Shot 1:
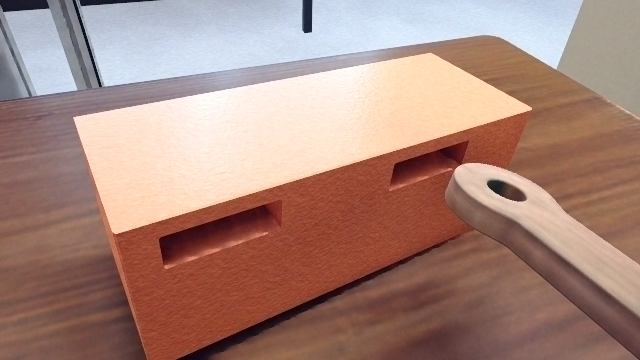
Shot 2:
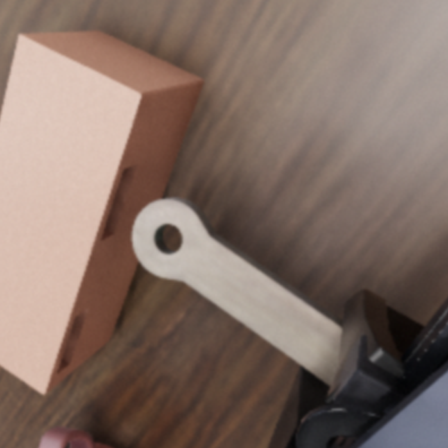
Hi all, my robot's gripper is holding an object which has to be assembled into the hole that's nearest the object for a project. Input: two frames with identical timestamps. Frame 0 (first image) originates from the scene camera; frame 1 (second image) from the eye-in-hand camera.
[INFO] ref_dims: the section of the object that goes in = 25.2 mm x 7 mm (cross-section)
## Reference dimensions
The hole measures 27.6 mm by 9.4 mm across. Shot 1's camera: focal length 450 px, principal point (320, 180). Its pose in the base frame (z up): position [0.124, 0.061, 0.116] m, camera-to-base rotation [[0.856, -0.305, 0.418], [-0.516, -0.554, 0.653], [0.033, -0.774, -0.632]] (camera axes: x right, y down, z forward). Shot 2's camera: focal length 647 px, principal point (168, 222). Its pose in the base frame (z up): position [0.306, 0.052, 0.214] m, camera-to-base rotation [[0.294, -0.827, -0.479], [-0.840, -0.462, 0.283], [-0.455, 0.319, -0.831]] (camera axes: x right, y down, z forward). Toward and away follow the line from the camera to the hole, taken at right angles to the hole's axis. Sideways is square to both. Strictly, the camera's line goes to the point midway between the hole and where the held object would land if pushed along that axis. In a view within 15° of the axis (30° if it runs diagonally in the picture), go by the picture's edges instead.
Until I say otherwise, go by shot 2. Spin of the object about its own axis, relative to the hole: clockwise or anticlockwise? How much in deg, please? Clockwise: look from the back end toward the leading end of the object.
11° clockwise
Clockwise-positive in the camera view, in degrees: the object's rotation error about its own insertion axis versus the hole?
11°
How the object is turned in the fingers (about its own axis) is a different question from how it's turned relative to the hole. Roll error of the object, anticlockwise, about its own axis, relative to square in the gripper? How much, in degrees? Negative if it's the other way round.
-12
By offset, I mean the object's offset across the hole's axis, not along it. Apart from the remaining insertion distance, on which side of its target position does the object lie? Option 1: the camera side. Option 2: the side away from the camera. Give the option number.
1
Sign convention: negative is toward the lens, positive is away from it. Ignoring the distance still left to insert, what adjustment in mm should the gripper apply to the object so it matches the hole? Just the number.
4
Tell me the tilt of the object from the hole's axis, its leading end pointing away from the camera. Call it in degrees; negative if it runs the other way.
0
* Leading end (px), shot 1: (464, 173)
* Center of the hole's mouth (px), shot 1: (430, 165)
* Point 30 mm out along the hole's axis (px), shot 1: (516, 233)
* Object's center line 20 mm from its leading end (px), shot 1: (524, 219)
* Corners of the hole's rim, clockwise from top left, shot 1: (394, 163), (469, 139), (460, 166), (388, 191)
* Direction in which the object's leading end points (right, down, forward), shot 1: [-0.45, -0.53, 0.72]
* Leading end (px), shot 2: (141, 216)
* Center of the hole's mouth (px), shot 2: (118, 203)
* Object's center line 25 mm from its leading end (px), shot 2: (203, 259)
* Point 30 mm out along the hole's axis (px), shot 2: (195, 245)
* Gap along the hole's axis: 1.0 cm
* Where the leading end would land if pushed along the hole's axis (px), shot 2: (114, 201)
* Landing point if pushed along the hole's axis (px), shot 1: (437, 153)
